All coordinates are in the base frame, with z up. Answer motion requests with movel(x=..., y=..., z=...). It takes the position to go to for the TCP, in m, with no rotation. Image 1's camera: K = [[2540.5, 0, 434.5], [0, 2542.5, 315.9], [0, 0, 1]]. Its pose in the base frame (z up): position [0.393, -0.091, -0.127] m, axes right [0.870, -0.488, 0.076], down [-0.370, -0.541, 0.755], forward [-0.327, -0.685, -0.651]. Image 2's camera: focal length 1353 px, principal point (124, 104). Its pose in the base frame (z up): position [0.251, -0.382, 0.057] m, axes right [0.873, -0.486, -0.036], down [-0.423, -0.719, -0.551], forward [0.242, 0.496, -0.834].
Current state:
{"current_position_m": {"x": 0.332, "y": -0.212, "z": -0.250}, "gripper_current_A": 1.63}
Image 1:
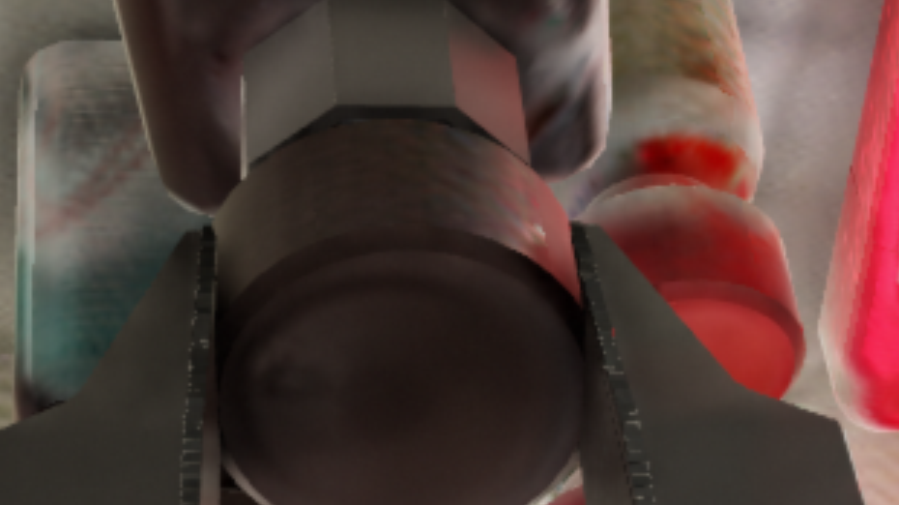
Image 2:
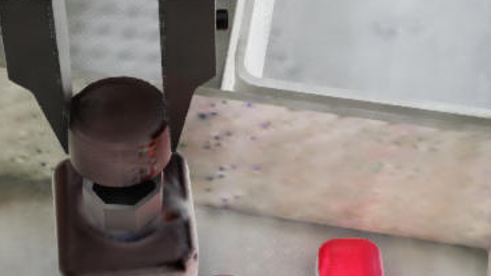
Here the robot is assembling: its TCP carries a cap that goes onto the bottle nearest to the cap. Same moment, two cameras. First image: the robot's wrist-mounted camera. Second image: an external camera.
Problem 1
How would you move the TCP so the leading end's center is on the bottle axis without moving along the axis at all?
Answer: movel(x=0.331, y=-0.214, z=-0.250)
